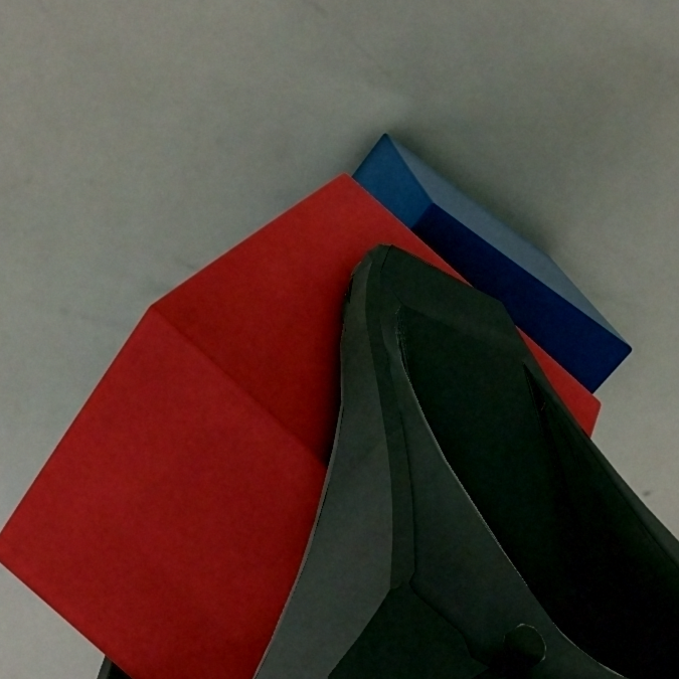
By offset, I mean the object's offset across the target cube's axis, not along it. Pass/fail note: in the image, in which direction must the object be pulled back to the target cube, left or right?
Right
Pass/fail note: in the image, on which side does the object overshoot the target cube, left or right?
Left
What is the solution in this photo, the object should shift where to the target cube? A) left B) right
B
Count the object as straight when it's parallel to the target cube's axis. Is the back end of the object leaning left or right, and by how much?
Left, 28°
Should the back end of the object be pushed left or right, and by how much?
Right, 28°
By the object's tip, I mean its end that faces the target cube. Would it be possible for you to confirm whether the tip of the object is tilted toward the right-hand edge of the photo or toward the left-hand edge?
It is tilted toward the right-hand edge.
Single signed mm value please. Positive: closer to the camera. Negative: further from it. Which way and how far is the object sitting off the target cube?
16.2
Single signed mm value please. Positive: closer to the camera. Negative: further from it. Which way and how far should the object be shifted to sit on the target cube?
-16.2
